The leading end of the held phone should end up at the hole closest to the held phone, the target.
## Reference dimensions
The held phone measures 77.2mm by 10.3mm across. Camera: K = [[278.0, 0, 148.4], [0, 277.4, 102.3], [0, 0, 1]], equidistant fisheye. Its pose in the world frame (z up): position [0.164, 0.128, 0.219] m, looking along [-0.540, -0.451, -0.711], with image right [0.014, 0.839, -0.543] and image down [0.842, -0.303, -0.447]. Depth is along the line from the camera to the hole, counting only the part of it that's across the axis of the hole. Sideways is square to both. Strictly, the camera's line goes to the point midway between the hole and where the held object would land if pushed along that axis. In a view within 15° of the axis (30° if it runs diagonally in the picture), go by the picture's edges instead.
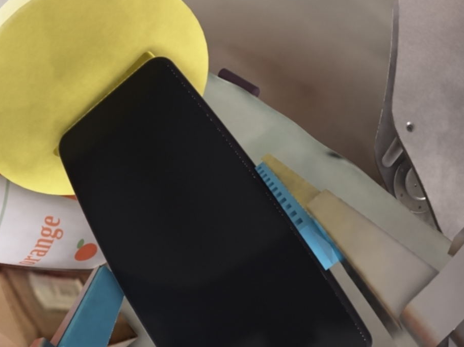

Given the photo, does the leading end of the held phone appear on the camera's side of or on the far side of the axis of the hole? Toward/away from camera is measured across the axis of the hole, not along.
camera's side

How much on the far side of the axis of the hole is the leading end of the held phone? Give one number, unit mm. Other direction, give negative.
-8.9

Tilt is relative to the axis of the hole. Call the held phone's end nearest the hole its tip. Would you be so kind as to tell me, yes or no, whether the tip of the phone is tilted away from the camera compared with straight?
No

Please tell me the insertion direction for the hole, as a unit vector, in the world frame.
[-0.83, -0.55, 0.00]

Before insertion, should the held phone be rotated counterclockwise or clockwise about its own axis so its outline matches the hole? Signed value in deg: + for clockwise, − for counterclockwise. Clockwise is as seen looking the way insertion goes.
0

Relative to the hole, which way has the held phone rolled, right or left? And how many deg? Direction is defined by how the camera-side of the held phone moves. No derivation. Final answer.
0°

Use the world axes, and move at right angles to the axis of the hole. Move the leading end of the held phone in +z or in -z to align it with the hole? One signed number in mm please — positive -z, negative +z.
7.3

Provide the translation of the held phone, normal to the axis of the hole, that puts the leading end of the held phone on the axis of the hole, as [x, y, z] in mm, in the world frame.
[3.5, -5.4, -7.3]

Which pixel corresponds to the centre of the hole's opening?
[104, 108]

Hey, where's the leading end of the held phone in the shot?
[107, 100]

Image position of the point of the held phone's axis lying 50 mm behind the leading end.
[154, 181]

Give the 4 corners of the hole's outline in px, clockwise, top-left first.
[147, 48], [160, 62], [67, 160], [50, 153]

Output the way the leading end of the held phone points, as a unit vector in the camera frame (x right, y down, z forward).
[-0.48, -0.71, 0.52]

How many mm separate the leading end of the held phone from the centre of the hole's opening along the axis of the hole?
6.0 mm

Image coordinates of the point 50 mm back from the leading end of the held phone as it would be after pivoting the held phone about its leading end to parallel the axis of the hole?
[154, 166]
